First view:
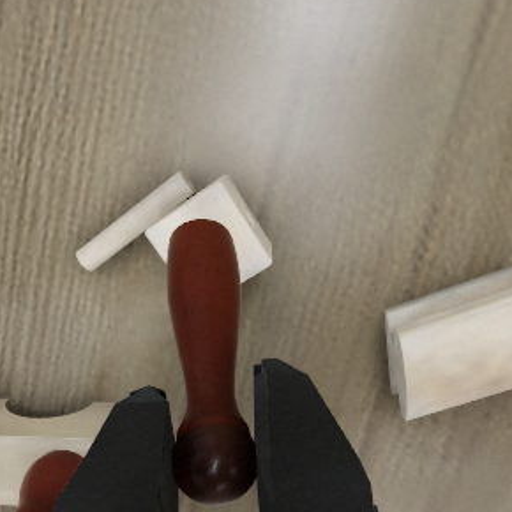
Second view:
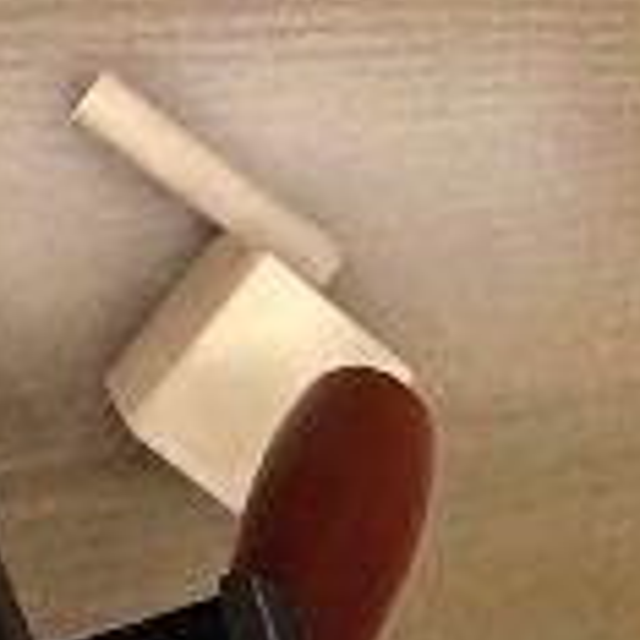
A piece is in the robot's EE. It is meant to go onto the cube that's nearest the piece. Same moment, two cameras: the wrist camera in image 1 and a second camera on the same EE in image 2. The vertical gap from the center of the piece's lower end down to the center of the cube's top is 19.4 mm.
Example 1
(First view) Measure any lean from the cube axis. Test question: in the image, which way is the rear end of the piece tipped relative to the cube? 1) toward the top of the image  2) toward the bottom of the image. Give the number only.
2

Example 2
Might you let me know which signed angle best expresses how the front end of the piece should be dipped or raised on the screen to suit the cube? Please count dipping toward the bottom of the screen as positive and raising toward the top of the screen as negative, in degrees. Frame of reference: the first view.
+34°

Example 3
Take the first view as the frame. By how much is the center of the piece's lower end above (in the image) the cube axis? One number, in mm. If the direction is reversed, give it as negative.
5.5

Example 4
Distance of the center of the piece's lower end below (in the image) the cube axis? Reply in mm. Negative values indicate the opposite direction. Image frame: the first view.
-5.5

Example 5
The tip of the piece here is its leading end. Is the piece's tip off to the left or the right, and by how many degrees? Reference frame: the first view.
The left, 8°

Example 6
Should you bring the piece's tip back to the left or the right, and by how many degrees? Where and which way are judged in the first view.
The right, 8°

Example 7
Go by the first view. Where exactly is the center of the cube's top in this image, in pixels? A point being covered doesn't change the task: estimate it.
(207, 247)

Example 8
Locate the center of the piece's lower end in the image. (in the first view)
(200, 241)

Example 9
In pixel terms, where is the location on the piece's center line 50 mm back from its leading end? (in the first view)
(211, 403)

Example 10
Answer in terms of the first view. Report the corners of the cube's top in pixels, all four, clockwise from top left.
(142, 232), (219, 179), (273, 263), (196, 310)

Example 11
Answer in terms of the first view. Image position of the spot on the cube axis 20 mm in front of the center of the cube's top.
(199, 261)

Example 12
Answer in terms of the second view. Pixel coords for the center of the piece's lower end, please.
(365, 426)

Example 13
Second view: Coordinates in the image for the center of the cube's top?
(278, 401)

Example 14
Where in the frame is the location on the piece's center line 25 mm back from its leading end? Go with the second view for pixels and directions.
(317, 560)

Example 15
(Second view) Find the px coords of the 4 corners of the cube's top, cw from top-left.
(267, 249), (420, 376), (289, 554), (128, 428)

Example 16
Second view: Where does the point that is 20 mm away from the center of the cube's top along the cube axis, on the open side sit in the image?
(324, 442)

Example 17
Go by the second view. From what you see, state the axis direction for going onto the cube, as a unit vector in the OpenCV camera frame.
[-0.23, 0.03, 0.97]

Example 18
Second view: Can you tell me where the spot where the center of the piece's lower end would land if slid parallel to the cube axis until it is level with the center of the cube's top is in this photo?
(316, 389)

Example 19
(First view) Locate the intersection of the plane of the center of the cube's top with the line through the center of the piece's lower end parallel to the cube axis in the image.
(208, 229)

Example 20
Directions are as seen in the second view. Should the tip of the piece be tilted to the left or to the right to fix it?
The tip should be tilted to the left.

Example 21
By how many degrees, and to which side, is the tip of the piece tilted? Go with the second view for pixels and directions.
30° to the right

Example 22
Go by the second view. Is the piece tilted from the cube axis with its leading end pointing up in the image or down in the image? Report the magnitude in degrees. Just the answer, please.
up, 17 degrees
